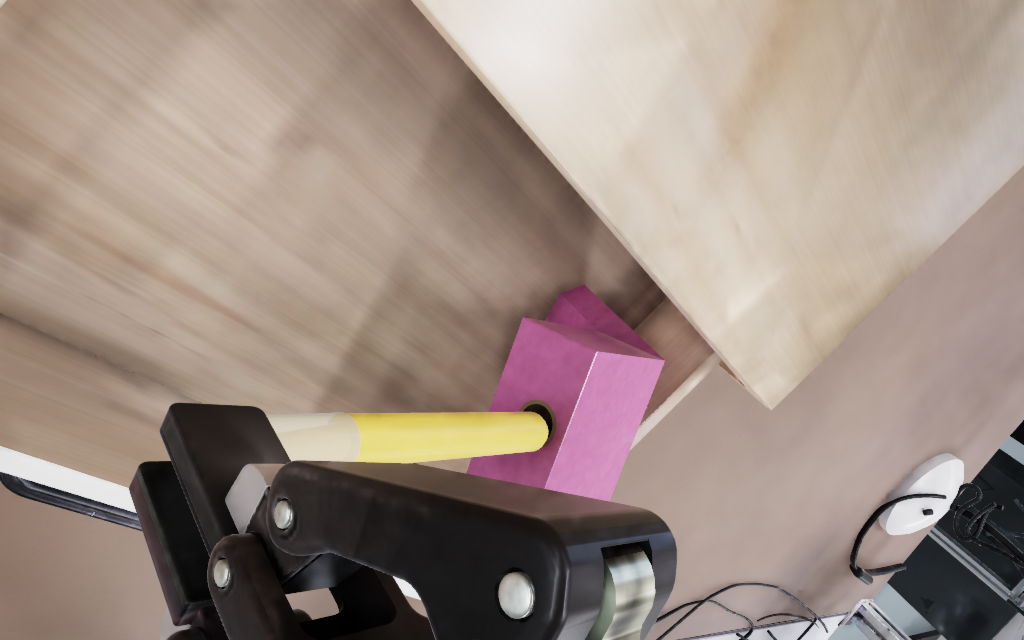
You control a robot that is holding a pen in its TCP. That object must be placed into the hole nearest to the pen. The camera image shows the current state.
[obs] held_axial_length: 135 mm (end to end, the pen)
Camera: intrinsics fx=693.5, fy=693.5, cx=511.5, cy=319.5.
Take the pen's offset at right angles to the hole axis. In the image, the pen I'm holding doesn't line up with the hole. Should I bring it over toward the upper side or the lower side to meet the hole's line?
upper

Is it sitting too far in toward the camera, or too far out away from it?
Too far in toward the camera
